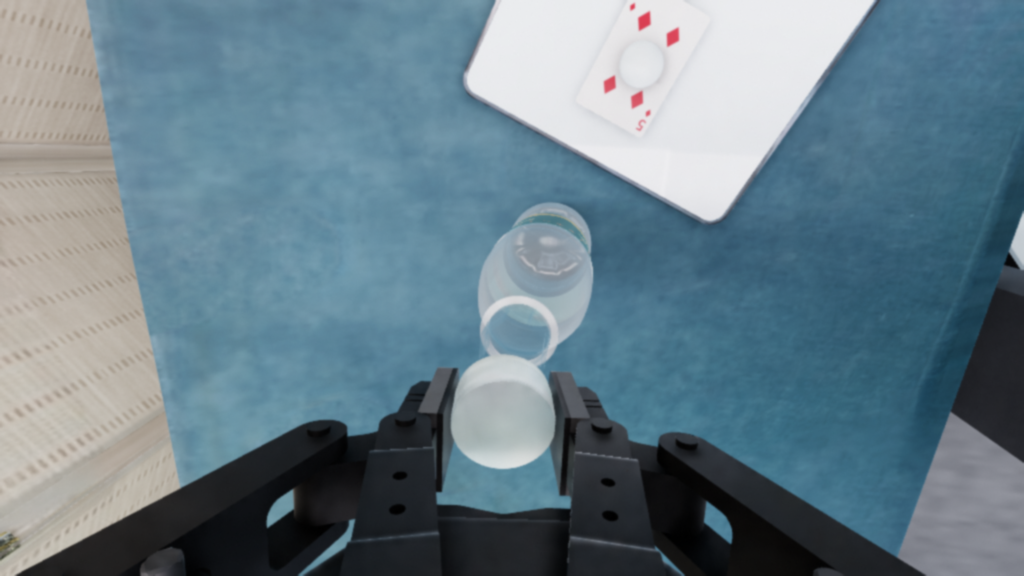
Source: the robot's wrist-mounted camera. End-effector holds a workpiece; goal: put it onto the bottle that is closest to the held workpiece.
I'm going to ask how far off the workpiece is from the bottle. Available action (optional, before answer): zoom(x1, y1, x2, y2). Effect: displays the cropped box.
zoom(420, 290, 590, 460)
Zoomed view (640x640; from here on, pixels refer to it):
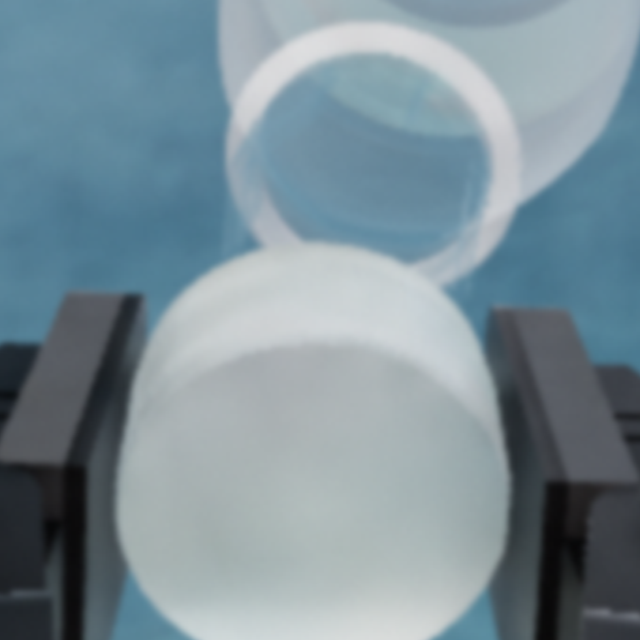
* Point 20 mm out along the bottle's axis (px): (312, 328)
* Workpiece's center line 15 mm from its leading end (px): (312, 504)
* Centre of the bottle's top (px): (347, 232)
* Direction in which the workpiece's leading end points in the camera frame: [-0.01, -0.33, 0.94]
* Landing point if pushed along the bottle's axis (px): (344, 306)

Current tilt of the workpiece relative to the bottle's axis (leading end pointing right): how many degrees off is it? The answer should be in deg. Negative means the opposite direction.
-10

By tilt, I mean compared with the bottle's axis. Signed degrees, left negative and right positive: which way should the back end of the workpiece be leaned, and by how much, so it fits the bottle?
-10°

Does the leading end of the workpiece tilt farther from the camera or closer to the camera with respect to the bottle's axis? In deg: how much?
0°
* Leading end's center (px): (313, 398)

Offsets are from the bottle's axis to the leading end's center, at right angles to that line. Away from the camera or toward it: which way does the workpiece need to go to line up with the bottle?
toward

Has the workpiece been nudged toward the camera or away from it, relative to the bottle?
Away from it
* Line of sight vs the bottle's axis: 25°
